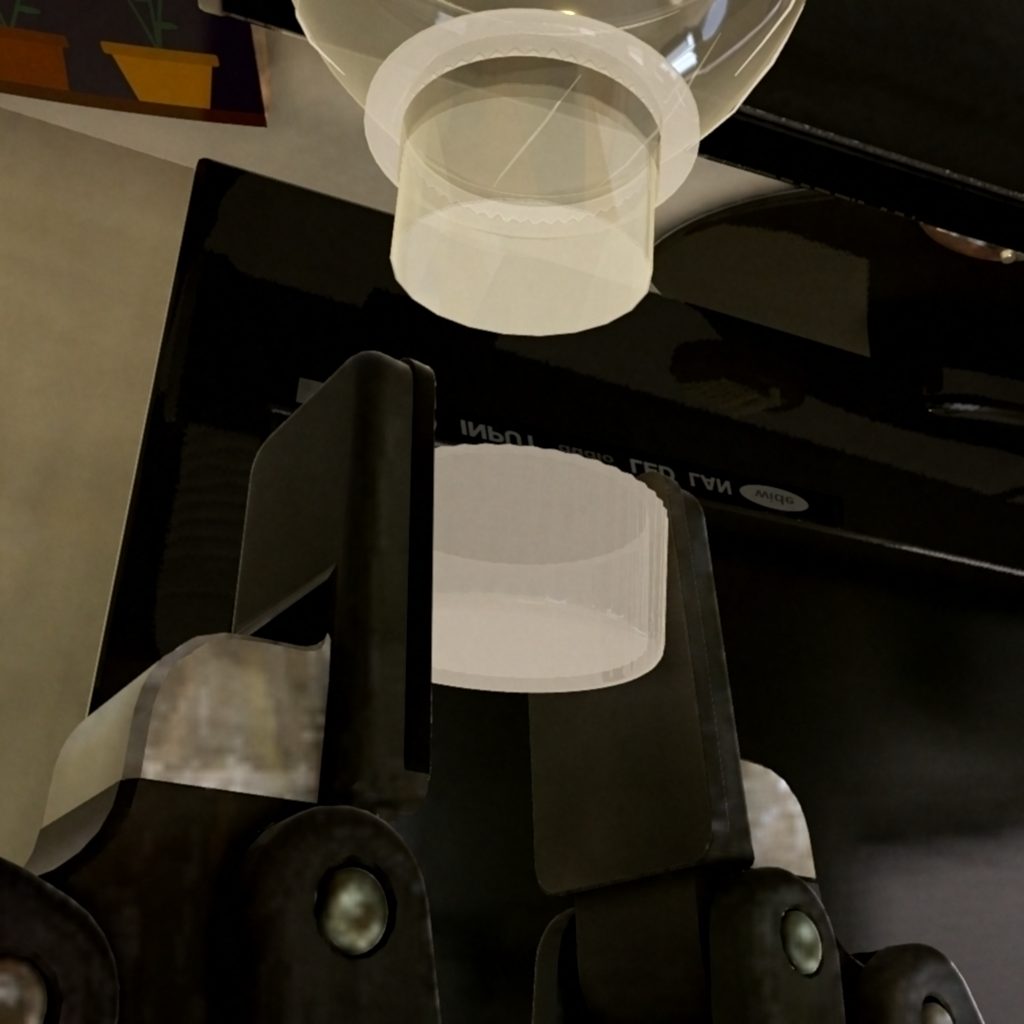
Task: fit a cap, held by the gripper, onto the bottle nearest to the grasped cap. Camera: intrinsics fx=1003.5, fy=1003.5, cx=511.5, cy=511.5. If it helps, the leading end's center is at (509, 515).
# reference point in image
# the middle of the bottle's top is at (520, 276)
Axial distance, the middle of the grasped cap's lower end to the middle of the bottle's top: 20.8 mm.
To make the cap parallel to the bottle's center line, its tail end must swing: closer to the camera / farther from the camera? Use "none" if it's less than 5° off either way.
farther
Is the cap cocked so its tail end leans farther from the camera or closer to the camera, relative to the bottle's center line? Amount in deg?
closer, 6.6°
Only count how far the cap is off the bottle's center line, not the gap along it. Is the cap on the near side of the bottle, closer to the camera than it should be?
No
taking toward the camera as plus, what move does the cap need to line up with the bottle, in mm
+7 mm
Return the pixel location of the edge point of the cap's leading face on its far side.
(505, 569)
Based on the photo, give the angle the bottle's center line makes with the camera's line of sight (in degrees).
59.8°
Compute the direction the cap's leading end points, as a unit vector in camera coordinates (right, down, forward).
[0.07, -0.91, 0.40]
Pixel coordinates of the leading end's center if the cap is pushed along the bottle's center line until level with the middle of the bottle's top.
(524, 315)
